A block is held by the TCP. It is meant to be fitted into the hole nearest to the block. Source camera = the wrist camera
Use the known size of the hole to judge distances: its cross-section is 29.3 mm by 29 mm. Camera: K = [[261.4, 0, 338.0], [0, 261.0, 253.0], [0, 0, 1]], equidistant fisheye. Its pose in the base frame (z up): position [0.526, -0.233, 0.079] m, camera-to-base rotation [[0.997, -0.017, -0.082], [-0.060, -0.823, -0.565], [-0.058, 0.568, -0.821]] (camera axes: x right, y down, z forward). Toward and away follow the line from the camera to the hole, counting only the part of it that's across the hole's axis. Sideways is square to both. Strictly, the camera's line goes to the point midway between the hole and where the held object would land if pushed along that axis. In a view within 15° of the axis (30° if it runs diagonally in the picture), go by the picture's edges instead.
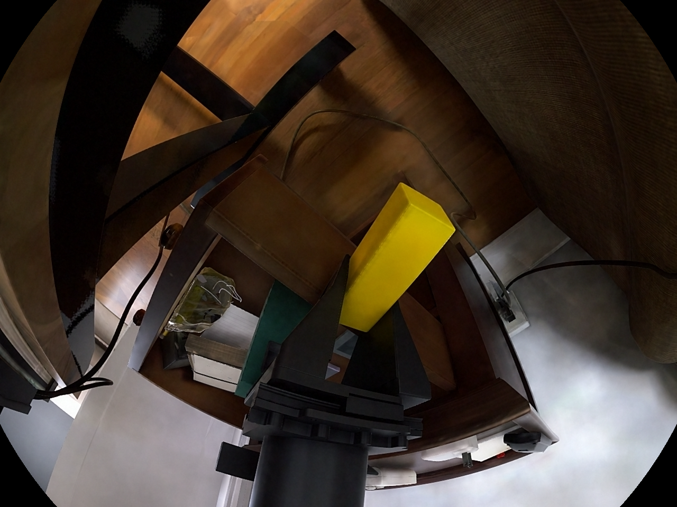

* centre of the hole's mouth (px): (283, 362)
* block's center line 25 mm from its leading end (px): (368, 284)
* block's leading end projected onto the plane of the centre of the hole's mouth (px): (304, 361)
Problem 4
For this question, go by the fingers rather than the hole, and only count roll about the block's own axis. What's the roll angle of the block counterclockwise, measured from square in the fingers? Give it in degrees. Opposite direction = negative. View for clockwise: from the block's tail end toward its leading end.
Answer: 1
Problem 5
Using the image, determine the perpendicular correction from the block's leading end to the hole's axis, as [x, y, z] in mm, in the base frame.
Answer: [-15.0, 8.8, 7.3]
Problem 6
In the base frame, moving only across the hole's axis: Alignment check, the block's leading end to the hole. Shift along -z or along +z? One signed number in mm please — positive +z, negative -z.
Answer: 7.3
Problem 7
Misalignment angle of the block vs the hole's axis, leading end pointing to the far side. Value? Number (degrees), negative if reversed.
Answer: 1
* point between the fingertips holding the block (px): (366, 270)
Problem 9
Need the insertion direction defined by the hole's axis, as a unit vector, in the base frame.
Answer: [-0.51, -0.86, 0.00]
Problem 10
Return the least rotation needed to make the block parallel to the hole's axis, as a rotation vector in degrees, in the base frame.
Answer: [-1, 0, 0]
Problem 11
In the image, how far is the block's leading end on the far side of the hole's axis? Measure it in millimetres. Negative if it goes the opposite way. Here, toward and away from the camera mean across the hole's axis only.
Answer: 13.5
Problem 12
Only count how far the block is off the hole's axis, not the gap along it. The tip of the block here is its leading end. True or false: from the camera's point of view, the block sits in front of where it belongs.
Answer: False
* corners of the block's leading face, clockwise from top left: (329, 287), (366, 301), (367, 333), (326, 319)
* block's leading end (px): (348, 310)
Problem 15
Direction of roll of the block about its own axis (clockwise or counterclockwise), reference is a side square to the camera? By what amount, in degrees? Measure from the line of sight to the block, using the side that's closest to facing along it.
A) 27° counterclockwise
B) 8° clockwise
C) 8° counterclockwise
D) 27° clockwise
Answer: A
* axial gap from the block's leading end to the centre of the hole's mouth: 73.9 mm
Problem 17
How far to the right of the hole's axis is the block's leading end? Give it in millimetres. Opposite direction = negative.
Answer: 13.2
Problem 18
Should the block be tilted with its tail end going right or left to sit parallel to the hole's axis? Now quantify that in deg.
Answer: 0°
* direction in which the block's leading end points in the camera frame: [-0.45, 0.71, 0.54]
